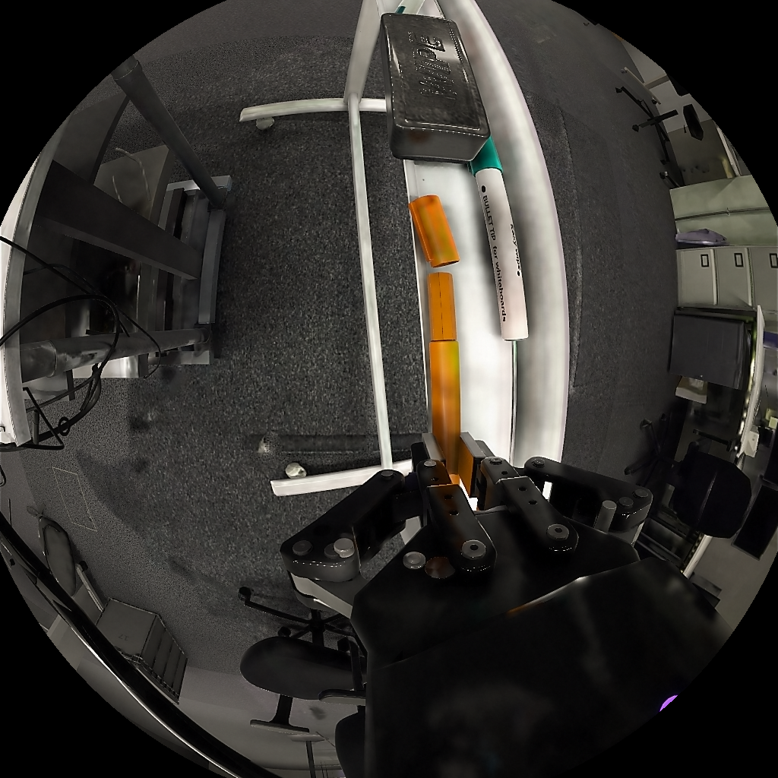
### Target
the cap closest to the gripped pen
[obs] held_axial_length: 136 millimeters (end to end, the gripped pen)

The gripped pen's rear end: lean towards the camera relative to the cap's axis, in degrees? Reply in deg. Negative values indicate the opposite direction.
12

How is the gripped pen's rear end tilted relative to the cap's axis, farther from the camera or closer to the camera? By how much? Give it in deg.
12° closer

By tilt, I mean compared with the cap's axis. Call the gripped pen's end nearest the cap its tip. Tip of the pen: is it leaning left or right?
Right.

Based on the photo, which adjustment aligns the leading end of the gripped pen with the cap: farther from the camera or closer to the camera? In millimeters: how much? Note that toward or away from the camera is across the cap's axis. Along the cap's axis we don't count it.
Hard to tell from this view: somewhere between 19.0 mm closer and 4.0 mm farther. A closer look or another angle would help.

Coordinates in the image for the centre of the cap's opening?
(445, 264)

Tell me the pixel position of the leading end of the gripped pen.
(439, 275)

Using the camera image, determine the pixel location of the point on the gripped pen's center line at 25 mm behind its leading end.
(442, 320)

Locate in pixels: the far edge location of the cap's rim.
(445, 265)

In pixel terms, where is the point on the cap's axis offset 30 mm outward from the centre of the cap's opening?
(460, 317)

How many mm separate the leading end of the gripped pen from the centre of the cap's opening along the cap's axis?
5.1 mm

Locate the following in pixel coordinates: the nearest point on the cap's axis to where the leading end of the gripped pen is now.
(448, 273)

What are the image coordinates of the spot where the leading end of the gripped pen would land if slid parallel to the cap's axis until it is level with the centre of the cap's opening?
(436, 266)
